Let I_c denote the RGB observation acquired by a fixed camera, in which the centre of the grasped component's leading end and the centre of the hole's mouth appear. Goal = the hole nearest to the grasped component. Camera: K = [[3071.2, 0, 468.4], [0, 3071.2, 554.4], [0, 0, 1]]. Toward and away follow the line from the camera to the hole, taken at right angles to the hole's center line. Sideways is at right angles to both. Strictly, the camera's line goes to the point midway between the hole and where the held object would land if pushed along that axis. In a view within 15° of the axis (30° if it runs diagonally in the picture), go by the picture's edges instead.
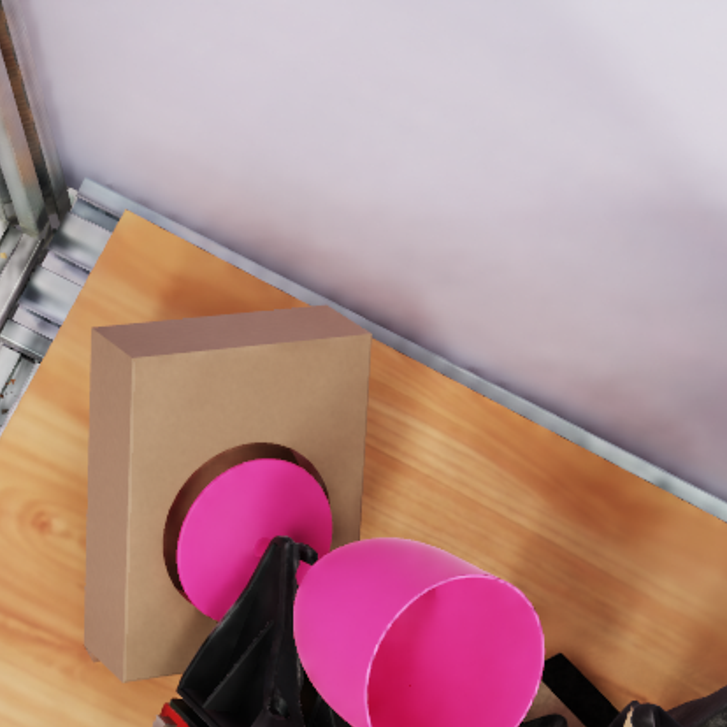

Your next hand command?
Swing the grasped component's rear end 3.2° down in the image, pivoting on its leading end. Shift the grasped component 2.1 mm up in the image and 3.3 mm toward the camera. Then push it straight in.

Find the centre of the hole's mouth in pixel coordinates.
(247, 530)

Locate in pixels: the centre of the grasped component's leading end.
(254, 541)

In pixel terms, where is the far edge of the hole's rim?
(307, 578)

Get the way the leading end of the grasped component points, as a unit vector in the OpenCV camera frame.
[-0.53, -0.31, 0.79]

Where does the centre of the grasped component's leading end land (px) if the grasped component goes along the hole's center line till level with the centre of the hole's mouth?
(249, 538)

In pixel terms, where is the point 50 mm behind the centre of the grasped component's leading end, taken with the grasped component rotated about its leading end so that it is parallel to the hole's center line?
(305, 583)
